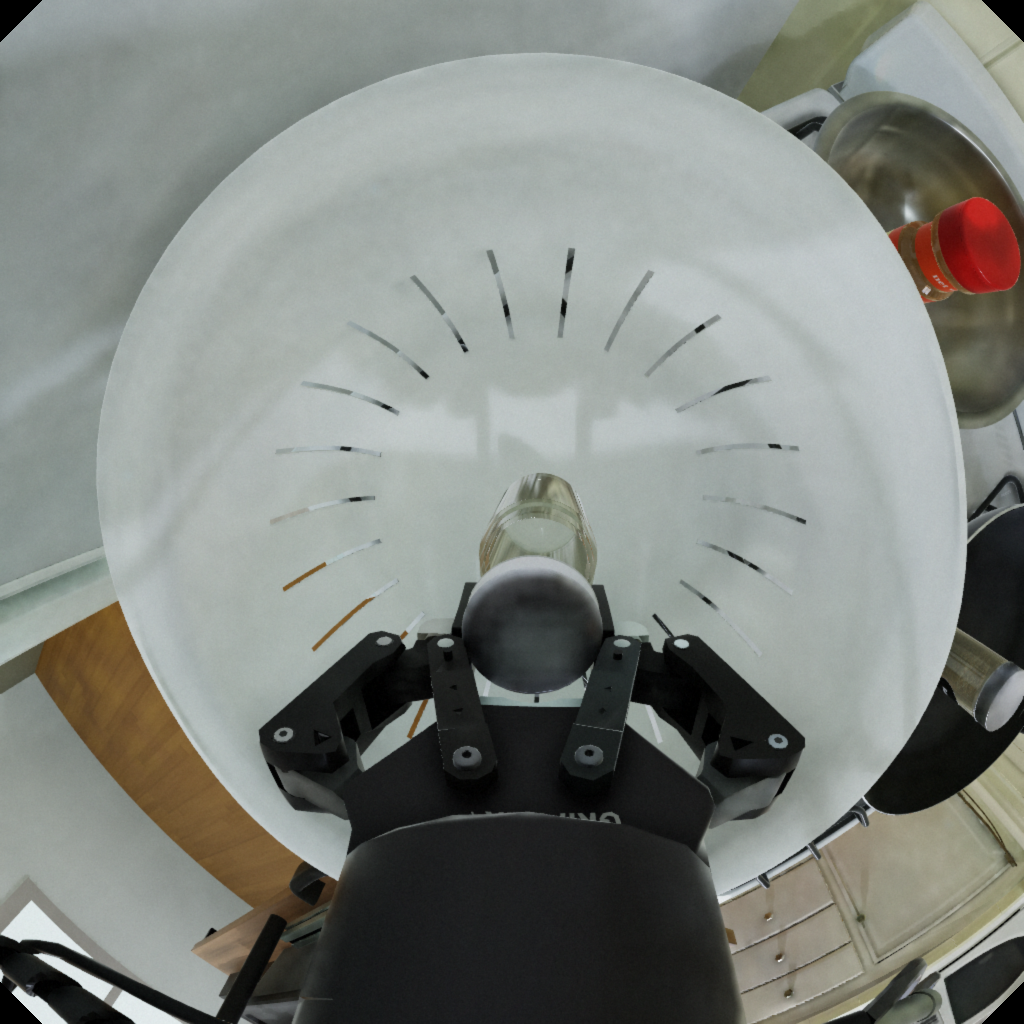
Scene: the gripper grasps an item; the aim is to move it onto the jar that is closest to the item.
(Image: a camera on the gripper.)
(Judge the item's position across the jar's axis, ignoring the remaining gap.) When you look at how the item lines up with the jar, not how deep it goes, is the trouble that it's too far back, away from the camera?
Yes
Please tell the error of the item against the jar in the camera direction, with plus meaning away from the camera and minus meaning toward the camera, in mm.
+16 mm
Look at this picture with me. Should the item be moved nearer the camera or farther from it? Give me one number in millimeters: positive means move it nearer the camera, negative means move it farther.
+16 mm
